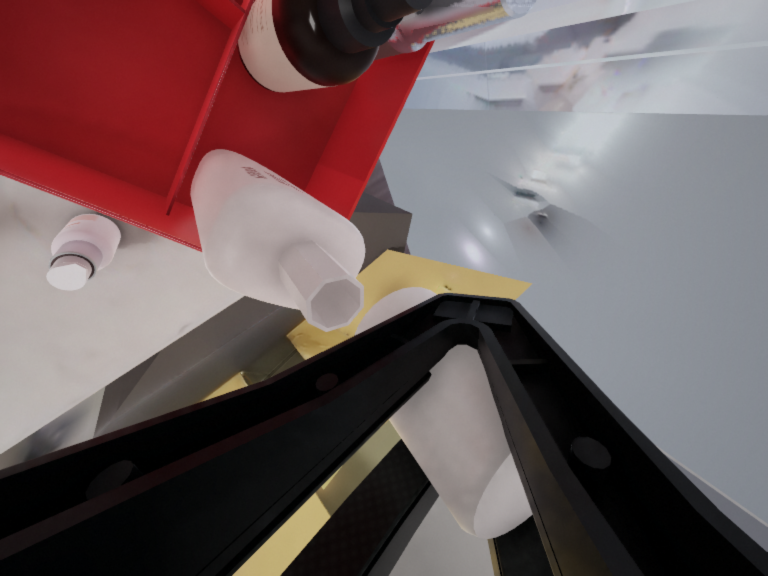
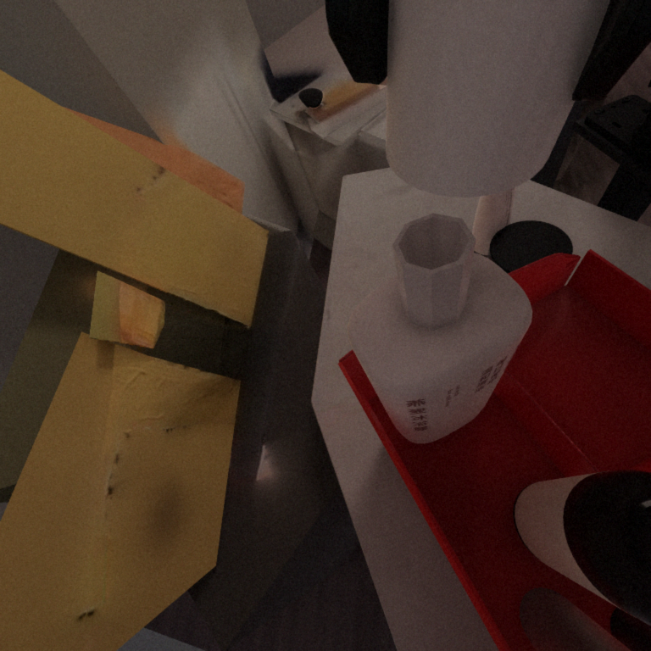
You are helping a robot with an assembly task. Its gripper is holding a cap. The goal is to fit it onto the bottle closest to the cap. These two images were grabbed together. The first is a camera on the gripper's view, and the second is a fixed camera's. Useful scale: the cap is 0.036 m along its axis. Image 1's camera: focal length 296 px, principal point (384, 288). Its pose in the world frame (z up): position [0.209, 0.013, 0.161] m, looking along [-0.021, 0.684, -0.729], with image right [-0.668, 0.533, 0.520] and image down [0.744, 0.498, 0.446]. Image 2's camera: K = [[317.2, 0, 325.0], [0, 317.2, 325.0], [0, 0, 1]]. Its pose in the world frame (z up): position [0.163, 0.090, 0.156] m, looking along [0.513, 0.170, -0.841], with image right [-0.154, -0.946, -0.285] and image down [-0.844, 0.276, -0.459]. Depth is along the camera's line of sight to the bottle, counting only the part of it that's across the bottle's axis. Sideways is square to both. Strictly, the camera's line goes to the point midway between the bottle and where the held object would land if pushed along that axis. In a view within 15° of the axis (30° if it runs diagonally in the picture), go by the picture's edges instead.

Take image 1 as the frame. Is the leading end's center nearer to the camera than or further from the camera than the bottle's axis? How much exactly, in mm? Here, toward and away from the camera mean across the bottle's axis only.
4.0 mm nearer
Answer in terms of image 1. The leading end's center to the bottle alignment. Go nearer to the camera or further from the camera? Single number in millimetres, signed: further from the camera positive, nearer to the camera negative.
4.0
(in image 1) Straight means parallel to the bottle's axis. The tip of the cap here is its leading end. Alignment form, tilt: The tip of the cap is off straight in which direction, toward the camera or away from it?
The tip is off straight by 7° away from the camera.
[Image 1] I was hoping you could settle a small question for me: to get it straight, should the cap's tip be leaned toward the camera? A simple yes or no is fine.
Yes
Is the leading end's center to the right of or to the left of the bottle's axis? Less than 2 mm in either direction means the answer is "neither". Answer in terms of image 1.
Right
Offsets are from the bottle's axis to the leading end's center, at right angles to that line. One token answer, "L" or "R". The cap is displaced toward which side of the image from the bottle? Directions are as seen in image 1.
R
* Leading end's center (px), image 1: (403, 338)
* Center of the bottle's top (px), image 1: (337, 304)
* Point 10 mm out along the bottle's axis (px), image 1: (351, 320)
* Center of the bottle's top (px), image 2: (432, 242)
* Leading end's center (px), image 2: (463, 144)
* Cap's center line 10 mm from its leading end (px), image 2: (478, 76)
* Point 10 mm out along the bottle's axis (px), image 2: (432, 213)
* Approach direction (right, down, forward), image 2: [0.29, 0.46, 0.84]
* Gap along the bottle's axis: 30.8 mm
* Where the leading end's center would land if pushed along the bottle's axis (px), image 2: (453, 259)
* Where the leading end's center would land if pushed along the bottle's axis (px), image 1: (347, 282)
